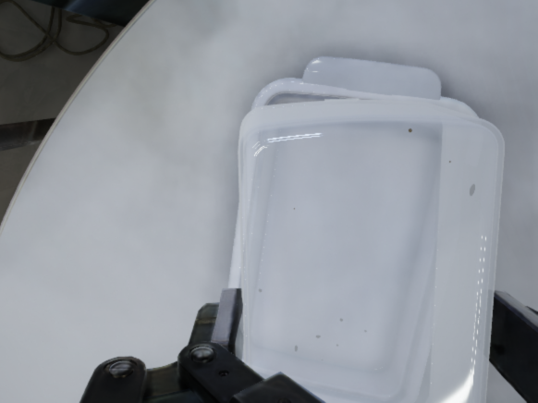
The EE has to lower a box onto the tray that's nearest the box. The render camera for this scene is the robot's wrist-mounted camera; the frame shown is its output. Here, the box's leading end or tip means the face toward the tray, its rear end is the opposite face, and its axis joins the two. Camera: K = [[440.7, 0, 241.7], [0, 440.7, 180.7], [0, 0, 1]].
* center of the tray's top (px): x=337, y=259
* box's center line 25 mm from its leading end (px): x=348, y=289
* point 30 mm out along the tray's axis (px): x=338, y=287
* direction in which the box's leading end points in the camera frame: [0.08, -0.17, 0.98]
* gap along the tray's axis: 0.95 cm
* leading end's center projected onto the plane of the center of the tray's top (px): x=339, y=258
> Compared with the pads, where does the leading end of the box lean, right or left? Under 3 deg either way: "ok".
ok
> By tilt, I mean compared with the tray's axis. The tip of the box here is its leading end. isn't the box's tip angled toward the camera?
no
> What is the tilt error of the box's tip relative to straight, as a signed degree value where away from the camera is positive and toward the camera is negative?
+2°
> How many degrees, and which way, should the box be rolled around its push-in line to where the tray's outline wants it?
9° clockwise.
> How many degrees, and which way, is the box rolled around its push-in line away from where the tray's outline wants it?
9° counterclockwise.
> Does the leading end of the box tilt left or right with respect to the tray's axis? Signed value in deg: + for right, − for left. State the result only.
-7
